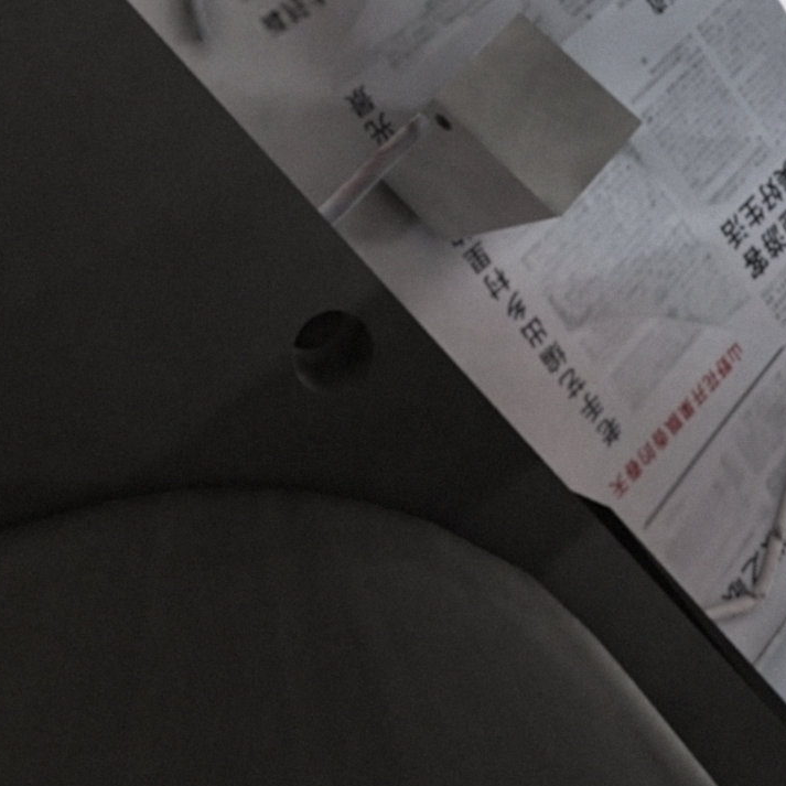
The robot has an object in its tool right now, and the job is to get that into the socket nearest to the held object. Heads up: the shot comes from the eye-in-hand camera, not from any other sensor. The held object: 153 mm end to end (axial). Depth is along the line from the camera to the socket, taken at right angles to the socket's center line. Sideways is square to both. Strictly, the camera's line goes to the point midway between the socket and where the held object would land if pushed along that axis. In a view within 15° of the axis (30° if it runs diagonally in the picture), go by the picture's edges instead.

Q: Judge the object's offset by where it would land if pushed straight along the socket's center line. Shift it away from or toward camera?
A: Away
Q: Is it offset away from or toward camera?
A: Toward
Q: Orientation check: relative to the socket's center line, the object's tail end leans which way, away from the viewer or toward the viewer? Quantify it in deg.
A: away, 6 degrees
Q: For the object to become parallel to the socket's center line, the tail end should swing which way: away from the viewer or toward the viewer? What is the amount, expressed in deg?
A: toward, 6 degrees
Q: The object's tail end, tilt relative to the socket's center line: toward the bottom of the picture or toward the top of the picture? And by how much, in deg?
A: 0 degrees
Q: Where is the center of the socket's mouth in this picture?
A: (443,122)
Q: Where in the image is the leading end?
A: (425,120)
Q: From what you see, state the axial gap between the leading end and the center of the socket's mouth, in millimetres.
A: 6 mm
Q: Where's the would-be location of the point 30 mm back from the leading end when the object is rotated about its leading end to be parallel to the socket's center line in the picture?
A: (340,203)
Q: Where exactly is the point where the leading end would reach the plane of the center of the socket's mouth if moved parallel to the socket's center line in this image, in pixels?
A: (440,105)
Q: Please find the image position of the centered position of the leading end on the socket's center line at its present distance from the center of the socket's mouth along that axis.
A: (428,136)
